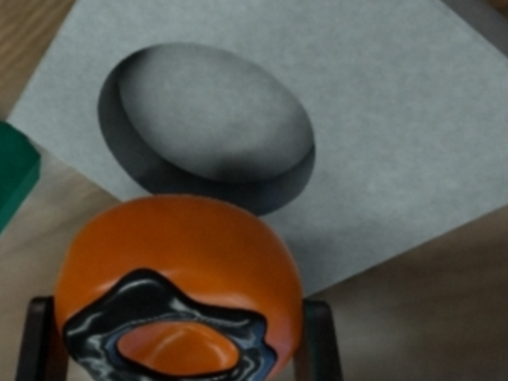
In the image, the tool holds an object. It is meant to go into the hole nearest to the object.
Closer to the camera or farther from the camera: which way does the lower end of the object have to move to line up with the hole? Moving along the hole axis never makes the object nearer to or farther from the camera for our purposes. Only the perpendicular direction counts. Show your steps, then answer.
Leading end at (181, 259), hole at (201, 141)
Gap along the axis ≈ 23.7 mm
Pushed straight in, it lands at (203, 195)
Its miss has a component of 50.2 px farther from the camera
Scale that way ≈ 2.4 px/mm
Offset = 50.2 / 2.4 = 20.9 mm
Answer: closer
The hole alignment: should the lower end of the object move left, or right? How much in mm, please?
5.9 mm left
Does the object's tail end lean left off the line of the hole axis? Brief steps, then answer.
Leading end at (181, 259)
20 mm back along its center line: (179, 332)
If it were straight, that would be at (157, 328)
The difference has a component of 21.8 px right
At about 4.26 px/mm, that's 21.8 / 4.26 = 5.1 mm
Its tail end leans asin(5.1 / 20) = 15° that way, so its leading end points left
Answer: no
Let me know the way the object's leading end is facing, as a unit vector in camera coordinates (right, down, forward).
[0.03, -0.61, 0.79]
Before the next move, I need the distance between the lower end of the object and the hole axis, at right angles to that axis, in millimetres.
21.7
